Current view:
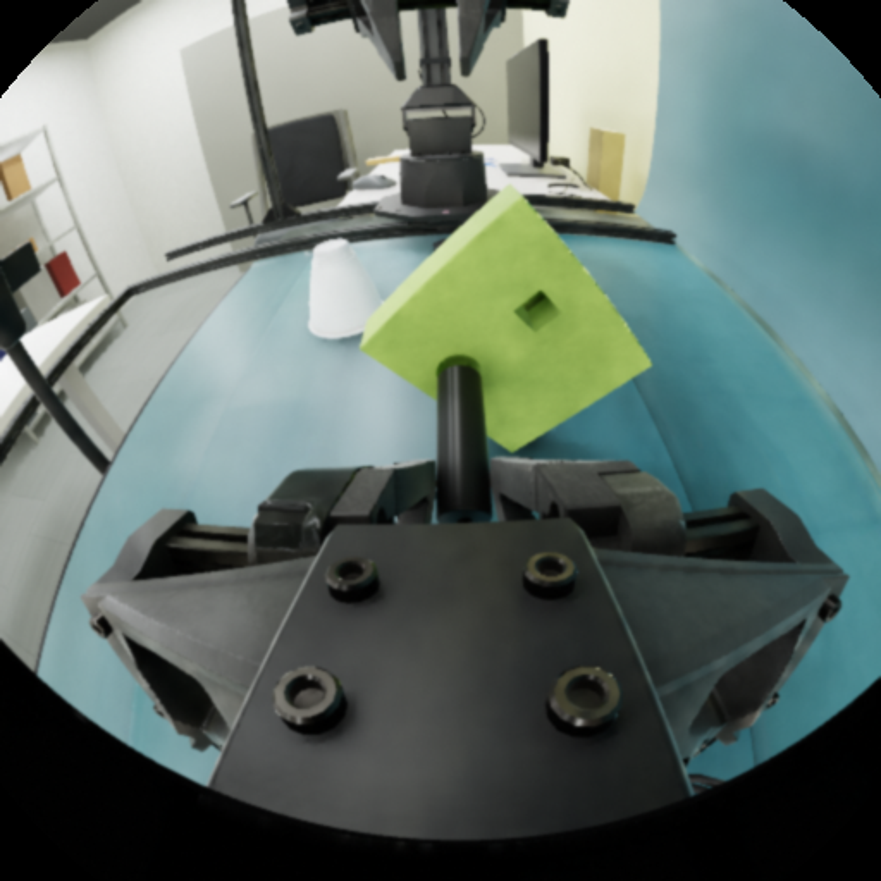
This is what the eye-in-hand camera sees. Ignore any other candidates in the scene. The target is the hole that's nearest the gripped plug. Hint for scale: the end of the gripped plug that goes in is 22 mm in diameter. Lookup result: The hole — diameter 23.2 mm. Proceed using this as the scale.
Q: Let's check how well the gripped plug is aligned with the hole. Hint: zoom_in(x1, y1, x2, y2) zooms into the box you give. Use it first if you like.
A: zoom_in(350, 270, 580, 500)
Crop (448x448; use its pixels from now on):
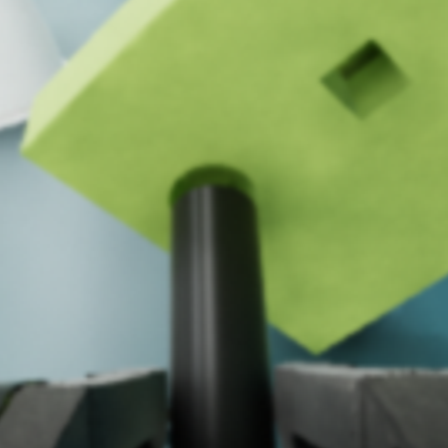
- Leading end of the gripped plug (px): x=213, y=213
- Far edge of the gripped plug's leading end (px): x=215, y=241
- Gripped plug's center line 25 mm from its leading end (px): x=217, y=293
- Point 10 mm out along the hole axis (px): x=214, y=225
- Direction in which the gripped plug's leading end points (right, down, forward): [0.00, -0.84, 0.55]
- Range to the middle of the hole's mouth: 19.6 cm
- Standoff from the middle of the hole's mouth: 8.0 mm
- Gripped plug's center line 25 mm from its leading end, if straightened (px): x=218, y=284
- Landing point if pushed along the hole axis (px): x=212, y=193

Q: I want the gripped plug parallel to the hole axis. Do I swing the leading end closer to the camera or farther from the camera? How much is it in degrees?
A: 8° farther
